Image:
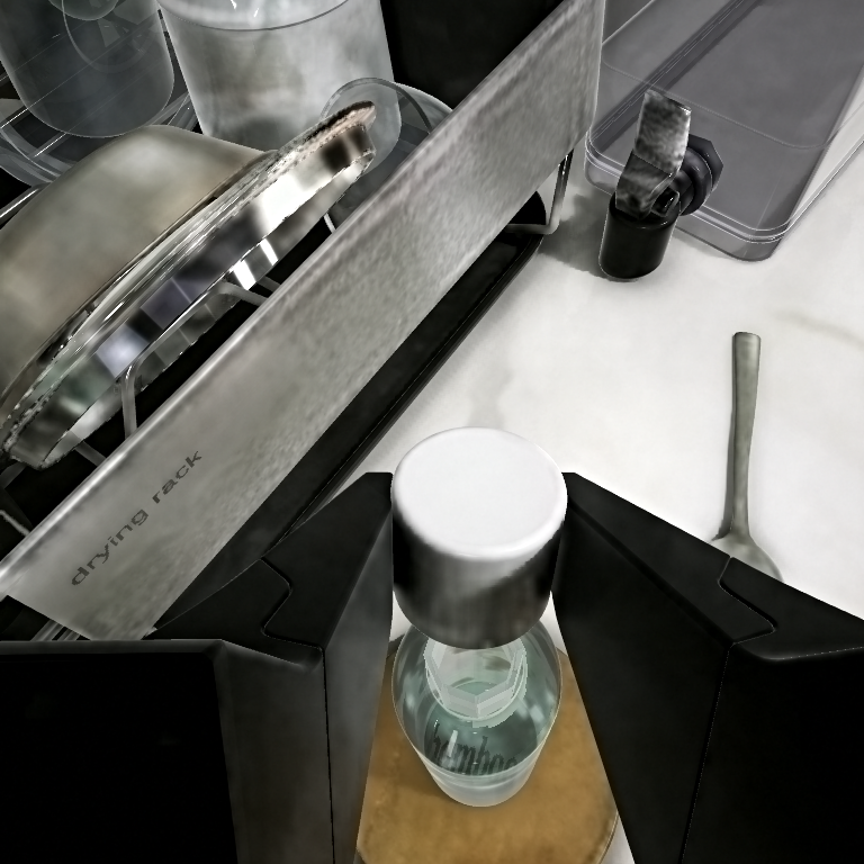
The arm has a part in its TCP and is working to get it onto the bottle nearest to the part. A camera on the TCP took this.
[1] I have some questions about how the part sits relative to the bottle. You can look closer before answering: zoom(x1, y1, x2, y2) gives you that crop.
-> zoom(300, 440, 690, 830)
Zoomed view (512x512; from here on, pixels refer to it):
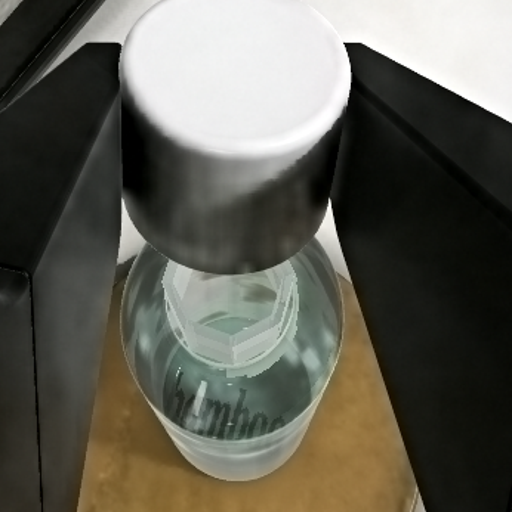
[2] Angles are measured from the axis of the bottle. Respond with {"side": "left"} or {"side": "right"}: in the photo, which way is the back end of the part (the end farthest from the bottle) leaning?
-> {"side": "right"}
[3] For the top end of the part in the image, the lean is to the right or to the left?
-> right
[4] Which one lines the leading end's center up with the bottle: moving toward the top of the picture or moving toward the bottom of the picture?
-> down
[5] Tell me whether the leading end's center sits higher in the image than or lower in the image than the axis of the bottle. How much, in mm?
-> higher, 3.7 mm
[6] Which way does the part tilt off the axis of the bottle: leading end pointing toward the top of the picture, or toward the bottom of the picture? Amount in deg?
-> down, 17 degrees
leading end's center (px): [224, 183]
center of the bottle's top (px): [228, 277]
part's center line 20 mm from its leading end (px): [234, 64]
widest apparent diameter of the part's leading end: 207 px
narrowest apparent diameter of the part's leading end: 172 px
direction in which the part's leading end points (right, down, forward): [-0.01, 0.72, 0.70]
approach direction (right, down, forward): [0.07, 0.49, 0.87]
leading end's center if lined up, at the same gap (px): [223, 215]
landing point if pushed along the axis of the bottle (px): [228, 250]
